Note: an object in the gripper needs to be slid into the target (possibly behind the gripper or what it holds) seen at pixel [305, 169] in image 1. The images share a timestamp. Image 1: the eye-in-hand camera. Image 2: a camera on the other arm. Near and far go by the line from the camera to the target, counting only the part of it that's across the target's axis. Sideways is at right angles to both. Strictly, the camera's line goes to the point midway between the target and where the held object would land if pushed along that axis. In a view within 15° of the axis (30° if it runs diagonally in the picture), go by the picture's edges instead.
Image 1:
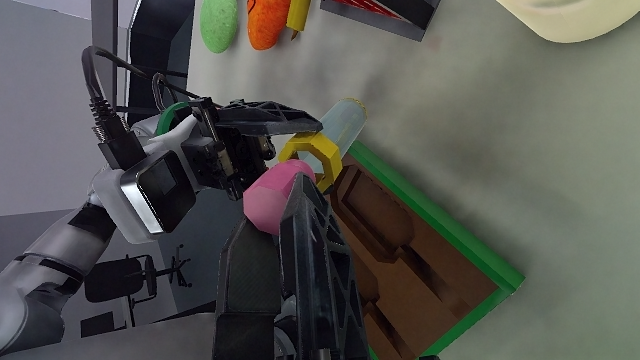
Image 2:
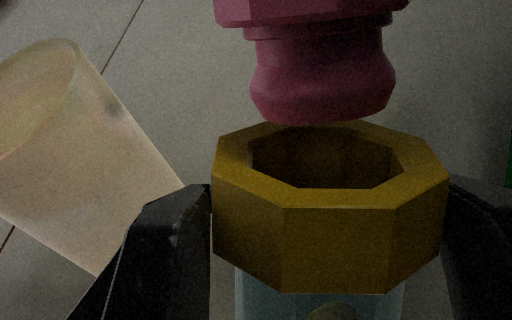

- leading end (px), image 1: [299, 174]
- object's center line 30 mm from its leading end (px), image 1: [276, 202]
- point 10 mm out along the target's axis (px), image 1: [297, 178]
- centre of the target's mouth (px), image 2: [325, 154]
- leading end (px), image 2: [323, 111]
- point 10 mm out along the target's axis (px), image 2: [329, 92]
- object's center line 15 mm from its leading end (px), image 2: [315, 10]
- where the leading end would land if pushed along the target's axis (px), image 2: [321, 154]
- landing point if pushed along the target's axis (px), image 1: [304, 167]
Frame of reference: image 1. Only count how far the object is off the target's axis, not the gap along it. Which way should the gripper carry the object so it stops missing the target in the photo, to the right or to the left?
It should carry it to the right.
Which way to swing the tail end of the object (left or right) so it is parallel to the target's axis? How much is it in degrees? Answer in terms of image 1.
left, 1°
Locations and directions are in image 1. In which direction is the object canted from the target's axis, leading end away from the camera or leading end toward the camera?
away
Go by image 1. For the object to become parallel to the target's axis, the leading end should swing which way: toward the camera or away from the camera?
toward
